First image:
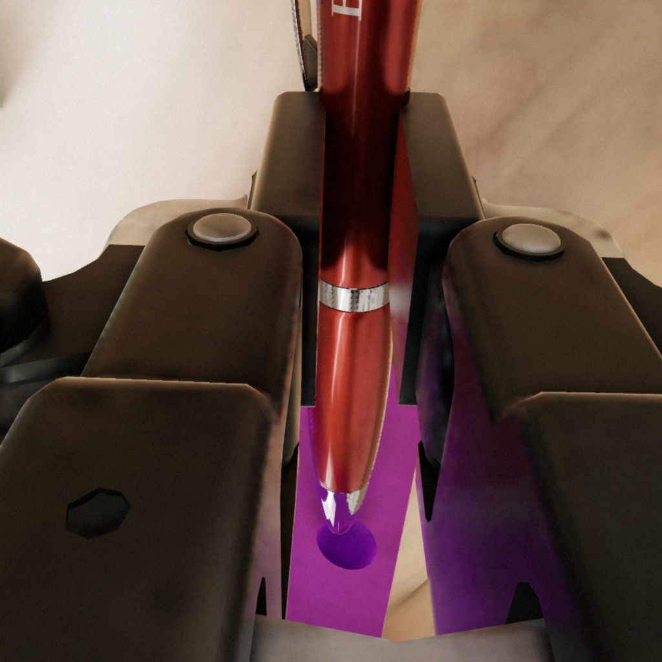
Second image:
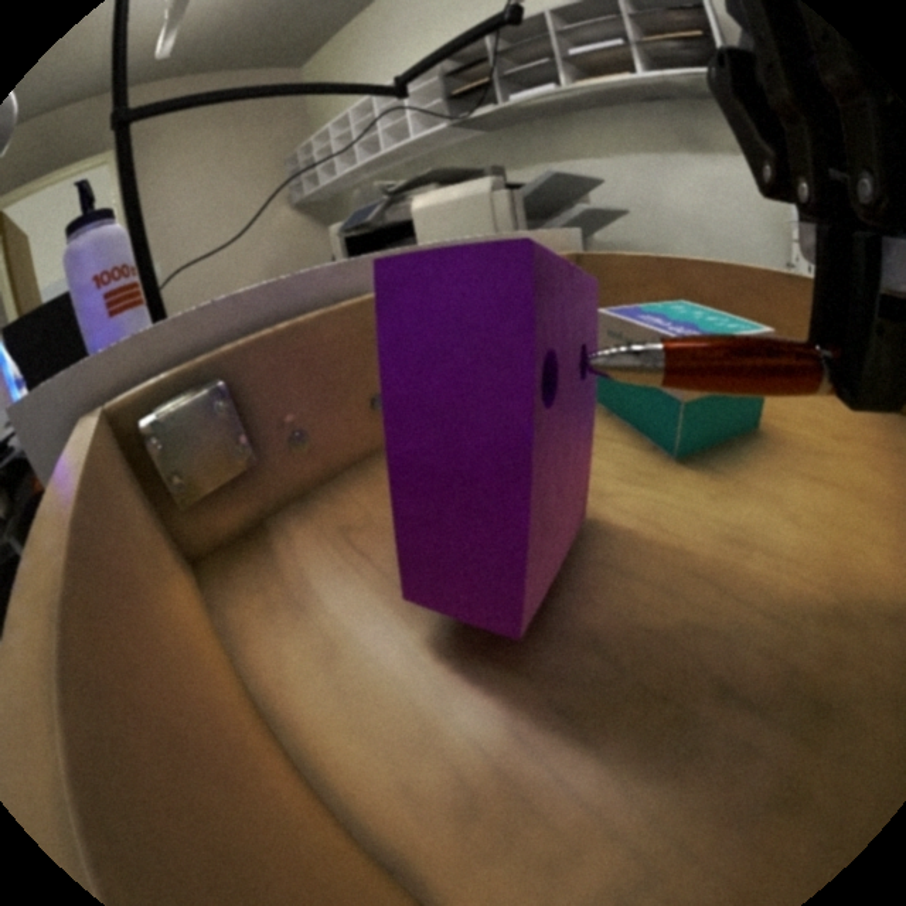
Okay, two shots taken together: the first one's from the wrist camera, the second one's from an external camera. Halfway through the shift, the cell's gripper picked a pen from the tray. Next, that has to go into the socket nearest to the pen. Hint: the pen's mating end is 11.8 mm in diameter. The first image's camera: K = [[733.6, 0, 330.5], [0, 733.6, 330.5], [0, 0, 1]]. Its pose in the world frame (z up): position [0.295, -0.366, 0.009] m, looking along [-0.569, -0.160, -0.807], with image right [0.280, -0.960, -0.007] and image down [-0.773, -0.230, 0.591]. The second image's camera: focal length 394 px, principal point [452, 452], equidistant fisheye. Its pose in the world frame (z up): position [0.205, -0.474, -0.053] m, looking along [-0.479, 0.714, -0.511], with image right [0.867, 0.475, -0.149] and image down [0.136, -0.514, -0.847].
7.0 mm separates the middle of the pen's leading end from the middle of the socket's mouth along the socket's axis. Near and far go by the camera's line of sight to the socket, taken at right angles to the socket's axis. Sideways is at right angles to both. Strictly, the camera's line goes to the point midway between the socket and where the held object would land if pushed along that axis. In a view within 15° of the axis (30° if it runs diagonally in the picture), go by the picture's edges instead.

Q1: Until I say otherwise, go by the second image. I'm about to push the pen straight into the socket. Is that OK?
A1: Not yet. Swing the pen's tail end 5.2° down in the image and 13.1° closer to the camera, pivoting on its leading end. Shift the pen 4 mm down in the image and 3 mm closer to the camera. Then guide it straight in.
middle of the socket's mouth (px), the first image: [346, 542]
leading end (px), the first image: [338, 527]
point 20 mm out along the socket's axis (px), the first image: [379, 474]
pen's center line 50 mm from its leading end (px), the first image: [354, 306]
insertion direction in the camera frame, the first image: [-0.28, 0.77, 0.57]
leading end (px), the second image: [587, 362]
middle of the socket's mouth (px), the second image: [550, 379]
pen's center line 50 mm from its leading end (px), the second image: [799, 369]
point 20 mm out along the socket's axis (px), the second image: [648, 388]
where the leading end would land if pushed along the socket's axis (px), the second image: [554, 360]
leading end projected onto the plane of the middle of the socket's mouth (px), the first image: [328, 550]
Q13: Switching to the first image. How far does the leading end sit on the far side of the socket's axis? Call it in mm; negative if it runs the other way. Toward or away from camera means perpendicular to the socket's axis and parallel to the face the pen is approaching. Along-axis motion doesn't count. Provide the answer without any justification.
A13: -4
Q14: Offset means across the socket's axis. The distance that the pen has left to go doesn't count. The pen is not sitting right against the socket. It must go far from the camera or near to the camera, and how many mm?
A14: Far from the camera, by 4 mm.
